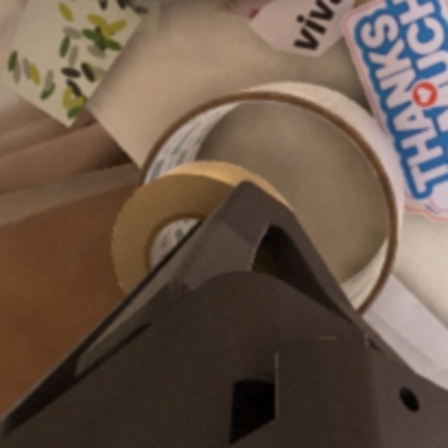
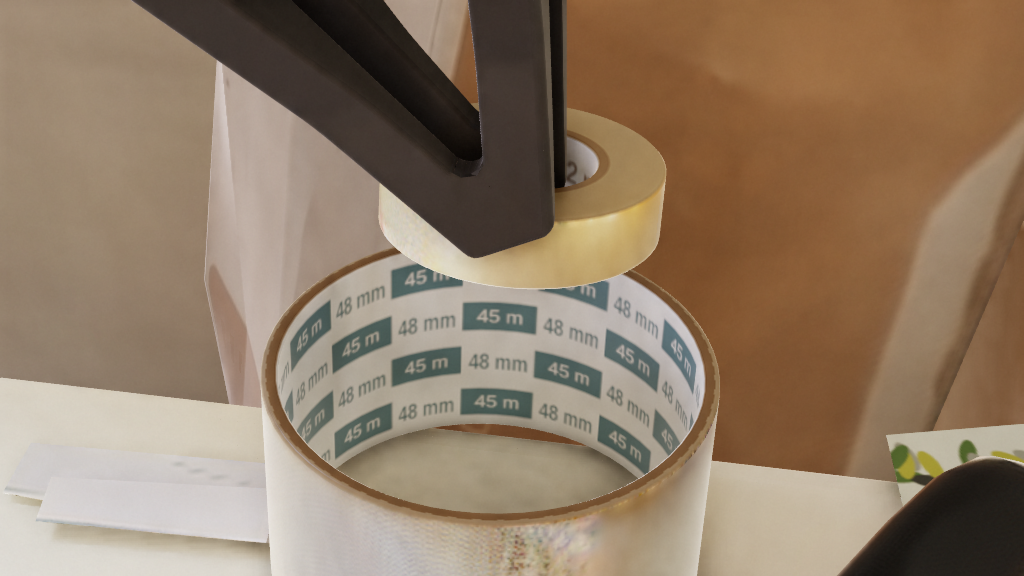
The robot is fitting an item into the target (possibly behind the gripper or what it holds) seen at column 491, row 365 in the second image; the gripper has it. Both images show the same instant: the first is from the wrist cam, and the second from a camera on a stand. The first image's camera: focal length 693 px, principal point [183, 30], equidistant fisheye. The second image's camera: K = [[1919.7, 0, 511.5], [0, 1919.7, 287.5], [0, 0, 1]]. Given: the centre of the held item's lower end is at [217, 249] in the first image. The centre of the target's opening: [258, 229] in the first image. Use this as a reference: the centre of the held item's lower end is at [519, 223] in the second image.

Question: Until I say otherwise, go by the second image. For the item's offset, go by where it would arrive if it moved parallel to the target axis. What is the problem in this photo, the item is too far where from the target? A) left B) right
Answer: B
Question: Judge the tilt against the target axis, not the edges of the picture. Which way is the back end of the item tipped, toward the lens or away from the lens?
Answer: Away from the lens
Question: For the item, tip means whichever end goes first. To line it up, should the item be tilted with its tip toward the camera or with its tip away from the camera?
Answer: Tilt it 8° with its tip away from the camera.
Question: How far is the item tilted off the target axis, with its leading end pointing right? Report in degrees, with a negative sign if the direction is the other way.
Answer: -1
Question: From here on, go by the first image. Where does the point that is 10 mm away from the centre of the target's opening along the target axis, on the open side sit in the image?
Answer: [250, 238]
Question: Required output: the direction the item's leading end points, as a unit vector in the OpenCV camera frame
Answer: [0.44, -0.08, 0.89]
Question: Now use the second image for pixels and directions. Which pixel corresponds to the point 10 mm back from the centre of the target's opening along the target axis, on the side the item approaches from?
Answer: [492, 320]
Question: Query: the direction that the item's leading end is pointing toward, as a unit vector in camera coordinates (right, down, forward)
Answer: [-0.06, 0.88, 0.47]
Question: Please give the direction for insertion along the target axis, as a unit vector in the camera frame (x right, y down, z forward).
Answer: [-0.03, 0.80, 0.59]
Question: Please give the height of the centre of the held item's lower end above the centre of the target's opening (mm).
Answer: 30.6 mm
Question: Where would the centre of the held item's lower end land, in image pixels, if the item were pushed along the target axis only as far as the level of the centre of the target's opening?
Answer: [513, 365]
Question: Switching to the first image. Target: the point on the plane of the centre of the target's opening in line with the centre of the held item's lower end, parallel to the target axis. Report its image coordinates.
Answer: [248, 220]
